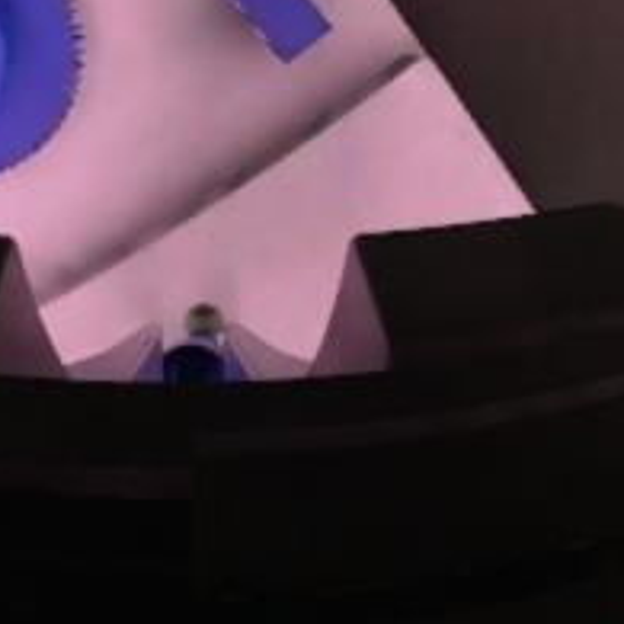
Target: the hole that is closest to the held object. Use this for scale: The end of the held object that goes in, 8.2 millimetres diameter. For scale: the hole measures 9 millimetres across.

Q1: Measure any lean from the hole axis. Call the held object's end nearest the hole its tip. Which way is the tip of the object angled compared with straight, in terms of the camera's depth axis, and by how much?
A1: Away from the camera, 15°
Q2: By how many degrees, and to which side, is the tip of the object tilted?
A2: 4° to the right
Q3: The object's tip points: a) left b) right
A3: b
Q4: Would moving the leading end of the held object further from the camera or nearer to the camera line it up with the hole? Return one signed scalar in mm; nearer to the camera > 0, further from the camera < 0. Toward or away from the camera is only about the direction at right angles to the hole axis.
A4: 2.4
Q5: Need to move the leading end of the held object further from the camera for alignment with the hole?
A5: no
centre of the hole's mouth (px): (203, 322)
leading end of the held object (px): (201, 347)
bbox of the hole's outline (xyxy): [183, 305, 223, 339]
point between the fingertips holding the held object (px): (190, 338)
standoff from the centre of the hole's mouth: 8.4 mm
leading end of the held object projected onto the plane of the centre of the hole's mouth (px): (201, 331)
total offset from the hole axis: 2.5 mm
